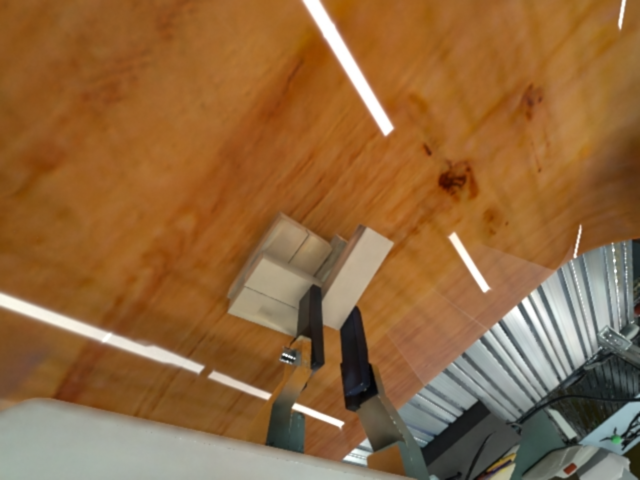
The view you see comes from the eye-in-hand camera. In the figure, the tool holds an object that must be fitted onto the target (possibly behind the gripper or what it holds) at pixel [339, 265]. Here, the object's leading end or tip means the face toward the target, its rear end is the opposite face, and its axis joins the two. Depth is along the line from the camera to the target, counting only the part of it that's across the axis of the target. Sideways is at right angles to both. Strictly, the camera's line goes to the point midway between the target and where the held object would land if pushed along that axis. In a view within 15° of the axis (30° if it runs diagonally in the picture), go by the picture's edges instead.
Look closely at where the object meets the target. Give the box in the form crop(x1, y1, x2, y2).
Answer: crop(290, 190, 420, 320)
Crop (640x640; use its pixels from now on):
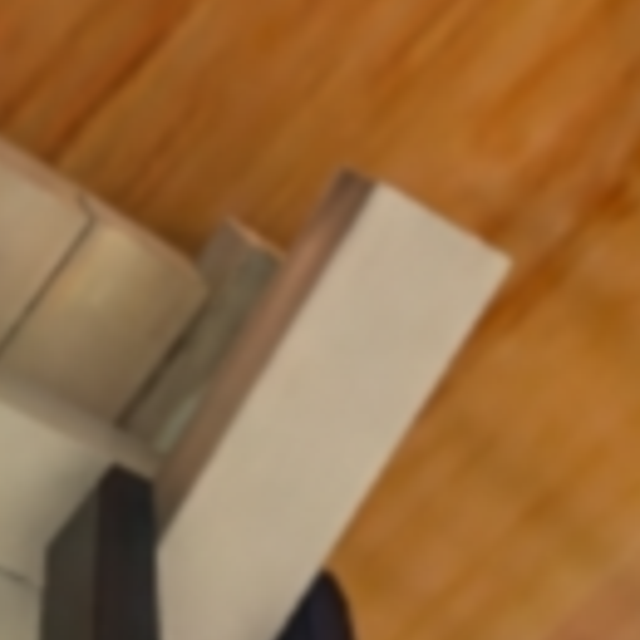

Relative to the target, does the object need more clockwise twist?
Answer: Yes.

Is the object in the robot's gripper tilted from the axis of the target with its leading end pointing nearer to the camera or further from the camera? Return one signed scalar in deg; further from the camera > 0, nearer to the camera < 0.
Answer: 8

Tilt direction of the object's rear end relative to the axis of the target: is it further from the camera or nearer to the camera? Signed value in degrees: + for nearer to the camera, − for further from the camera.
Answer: 8

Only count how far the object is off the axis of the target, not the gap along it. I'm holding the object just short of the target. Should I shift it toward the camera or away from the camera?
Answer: I should shift it away from the camera.

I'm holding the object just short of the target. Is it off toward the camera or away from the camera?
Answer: It's off toward the camera.

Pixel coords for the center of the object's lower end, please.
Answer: (274, 410)

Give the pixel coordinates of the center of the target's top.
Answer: (242, 369)

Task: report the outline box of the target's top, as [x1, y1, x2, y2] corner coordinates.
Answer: [120, 241, 361, 486]

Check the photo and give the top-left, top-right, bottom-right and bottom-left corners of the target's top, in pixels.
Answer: (254, 241), (361, 307), (231, 486), (120, 433)

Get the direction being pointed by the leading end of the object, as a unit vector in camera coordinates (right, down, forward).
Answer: [-0.18, -0.24, 0.95]

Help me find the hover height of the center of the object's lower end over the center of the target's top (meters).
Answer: 0.017

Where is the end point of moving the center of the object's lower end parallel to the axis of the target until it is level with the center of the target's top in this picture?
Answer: (237, 360)
